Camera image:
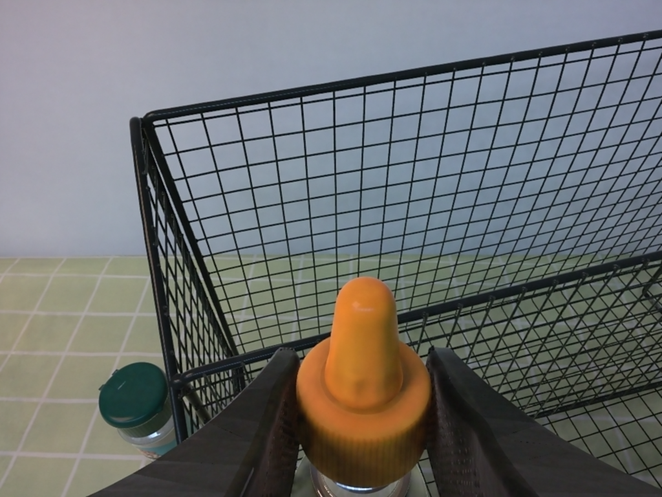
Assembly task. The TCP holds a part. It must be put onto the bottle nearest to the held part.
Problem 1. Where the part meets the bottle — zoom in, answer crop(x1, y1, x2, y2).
crop(230, 197, 530, 497)
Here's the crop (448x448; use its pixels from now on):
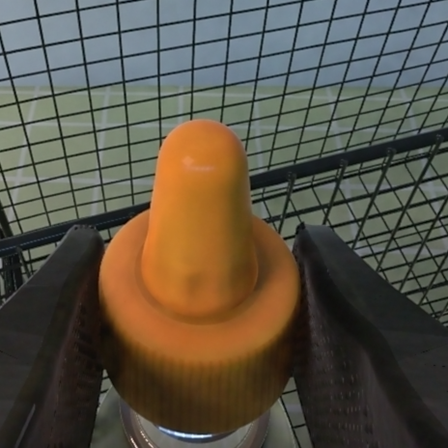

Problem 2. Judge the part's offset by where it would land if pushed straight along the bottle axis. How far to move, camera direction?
2.7 mm away from the camera.

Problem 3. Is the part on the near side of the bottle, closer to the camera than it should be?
Yes

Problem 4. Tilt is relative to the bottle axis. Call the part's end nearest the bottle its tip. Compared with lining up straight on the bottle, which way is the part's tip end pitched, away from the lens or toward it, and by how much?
Toward the lens, 13°
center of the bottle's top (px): [195, 392]
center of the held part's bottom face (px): [196, 340]
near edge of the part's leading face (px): [190, 437]
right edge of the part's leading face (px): [293, 348]
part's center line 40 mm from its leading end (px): [202, 159]
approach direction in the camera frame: [0.03, 0.66, 0.75]
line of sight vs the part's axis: 33°
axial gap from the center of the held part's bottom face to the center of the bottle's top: 37.7 mm
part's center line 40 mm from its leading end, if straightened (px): [203, 218]
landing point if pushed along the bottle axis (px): [193, 406]
